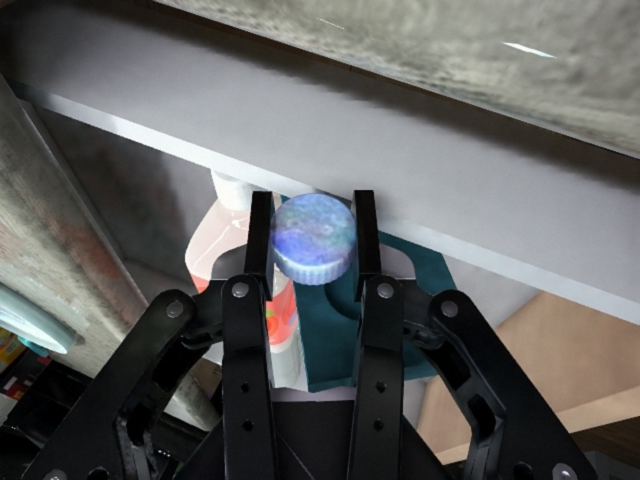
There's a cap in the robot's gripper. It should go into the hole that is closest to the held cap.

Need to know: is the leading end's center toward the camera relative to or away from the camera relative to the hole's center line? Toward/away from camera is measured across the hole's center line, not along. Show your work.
Leading end at [313, 247], hole at [363, 284]
Gap along the axis ≈ 23.9 mm
Pushed straight in, it lands at [314, 278]
Its miss has a component of 3.2 px away from the camera
Scale that way ≈ 1.96 px/mm
Offset = 3.2 / 1.96 = 1.6 mm
Final answer: Away
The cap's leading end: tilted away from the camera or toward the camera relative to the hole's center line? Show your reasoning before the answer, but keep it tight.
Leading end at [313, 247]
10 mm back along its center line: [313, 234]
If it were straight, that would be at [312, 231]
The difference has a component of 2.5 px toward the camera
At about 2.13 px/mm, that's 2.5 / 2.13 = 1.2 mm
Its back end leans asin(1.2 / 10) = 7° that way, so its leading end points away from the camera
Final answer: Away
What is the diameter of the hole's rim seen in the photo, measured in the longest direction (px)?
79 px
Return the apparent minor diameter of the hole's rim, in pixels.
68 px
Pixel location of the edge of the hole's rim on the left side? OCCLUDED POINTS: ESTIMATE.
[323, 282]
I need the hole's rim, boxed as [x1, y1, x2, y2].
[323, 252, 402, 321]
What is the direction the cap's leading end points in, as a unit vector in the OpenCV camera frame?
[-0.01, 0.50, 0.87]
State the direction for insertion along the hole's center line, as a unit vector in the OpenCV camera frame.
[0.01, 0.60, 0.80]
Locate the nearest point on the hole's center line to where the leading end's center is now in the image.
[368, 253]
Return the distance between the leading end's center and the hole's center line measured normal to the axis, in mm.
21.4 mm
